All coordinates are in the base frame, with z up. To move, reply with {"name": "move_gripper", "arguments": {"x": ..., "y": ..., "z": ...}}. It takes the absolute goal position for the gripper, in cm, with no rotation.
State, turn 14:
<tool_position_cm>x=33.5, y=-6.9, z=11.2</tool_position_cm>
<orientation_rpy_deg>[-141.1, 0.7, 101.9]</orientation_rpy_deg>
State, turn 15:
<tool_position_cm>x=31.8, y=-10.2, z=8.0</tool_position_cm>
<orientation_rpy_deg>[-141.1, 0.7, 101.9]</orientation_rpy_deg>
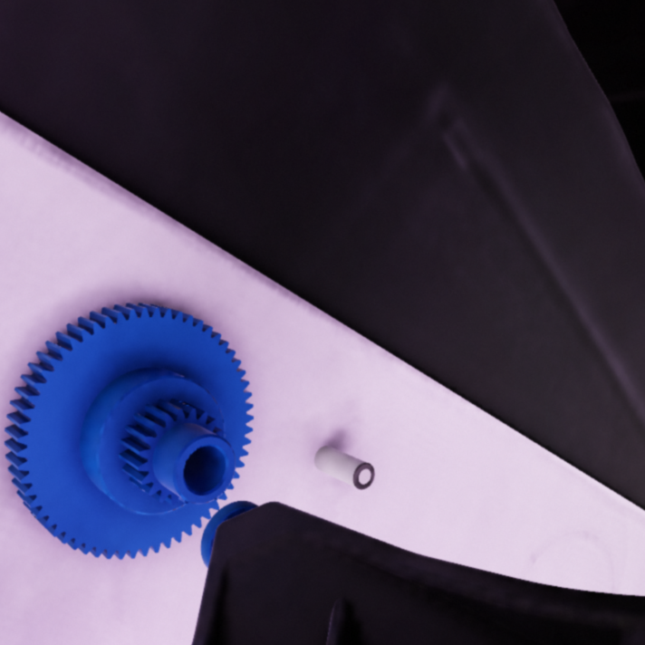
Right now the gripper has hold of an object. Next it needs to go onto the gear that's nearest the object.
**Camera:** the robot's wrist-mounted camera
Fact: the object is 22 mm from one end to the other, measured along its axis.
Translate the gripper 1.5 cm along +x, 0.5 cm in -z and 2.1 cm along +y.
{"name": "move_gripper", "arguments": {"x": 33.3, "y": -8.1, "z": 7.5}}

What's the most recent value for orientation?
[-141.1, 0.7, 101.9]

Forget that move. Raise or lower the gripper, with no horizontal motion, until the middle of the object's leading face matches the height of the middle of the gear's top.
{"name": "move_gripper", "arguments": {"x": 31.8, "y": -10.2, "z": 5.7}}

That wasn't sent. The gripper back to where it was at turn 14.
{"name": "move_gripper", "arguments": {"x": 33.5, "y": -6.9, "z": 11.2}}
